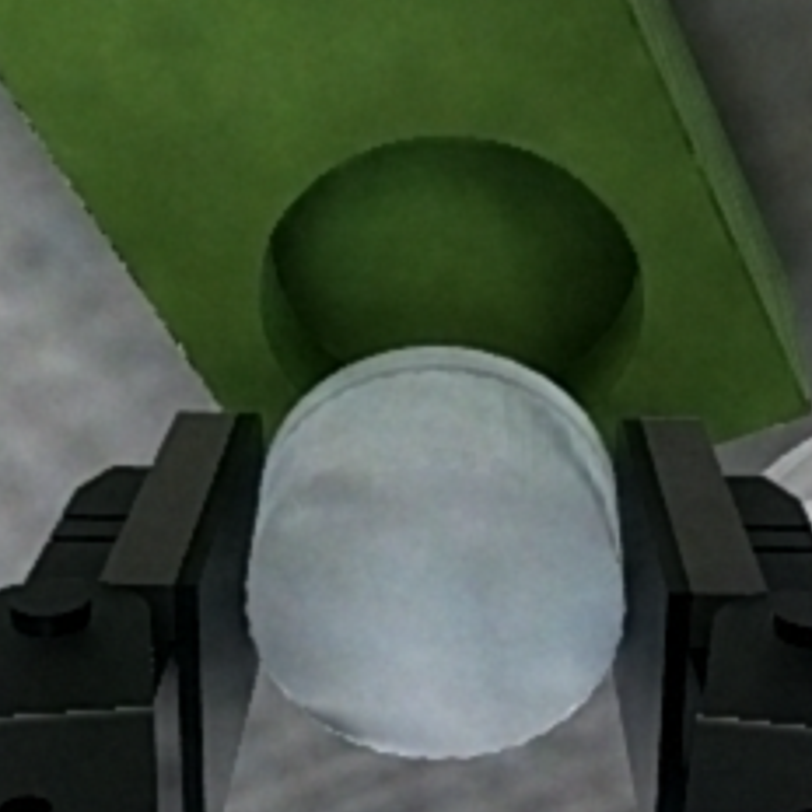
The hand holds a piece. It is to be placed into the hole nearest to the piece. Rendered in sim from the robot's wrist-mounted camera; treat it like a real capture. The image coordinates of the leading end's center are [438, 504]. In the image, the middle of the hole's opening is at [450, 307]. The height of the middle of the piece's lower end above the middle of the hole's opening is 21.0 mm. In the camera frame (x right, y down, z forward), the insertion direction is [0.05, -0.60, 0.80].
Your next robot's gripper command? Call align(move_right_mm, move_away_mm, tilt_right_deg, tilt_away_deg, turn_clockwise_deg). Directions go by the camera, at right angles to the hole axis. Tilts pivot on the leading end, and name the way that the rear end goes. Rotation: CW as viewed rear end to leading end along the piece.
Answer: align(-0.2, -6.0, 0, 8, 0)
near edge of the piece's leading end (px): [449, 346]
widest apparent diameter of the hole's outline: 385 px
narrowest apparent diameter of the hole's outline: 320 px
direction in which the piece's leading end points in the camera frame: [0.03, -0.48, 0.88]
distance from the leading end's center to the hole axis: 6.0 mm
